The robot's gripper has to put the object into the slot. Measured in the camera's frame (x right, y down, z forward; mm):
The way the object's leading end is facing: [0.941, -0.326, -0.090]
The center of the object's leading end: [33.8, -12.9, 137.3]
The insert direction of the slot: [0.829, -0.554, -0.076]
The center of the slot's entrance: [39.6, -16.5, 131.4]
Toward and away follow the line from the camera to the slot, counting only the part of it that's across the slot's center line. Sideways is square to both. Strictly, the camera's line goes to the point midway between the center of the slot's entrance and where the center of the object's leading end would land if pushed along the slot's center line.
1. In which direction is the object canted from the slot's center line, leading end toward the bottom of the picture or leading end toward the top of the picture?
down

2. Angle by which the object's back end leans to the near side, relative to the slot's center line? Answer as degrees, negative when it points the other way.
0

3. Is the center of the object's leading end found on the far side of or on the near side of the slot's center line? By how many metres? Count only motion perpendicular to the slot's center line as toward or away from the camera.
far side, 0.0054 m
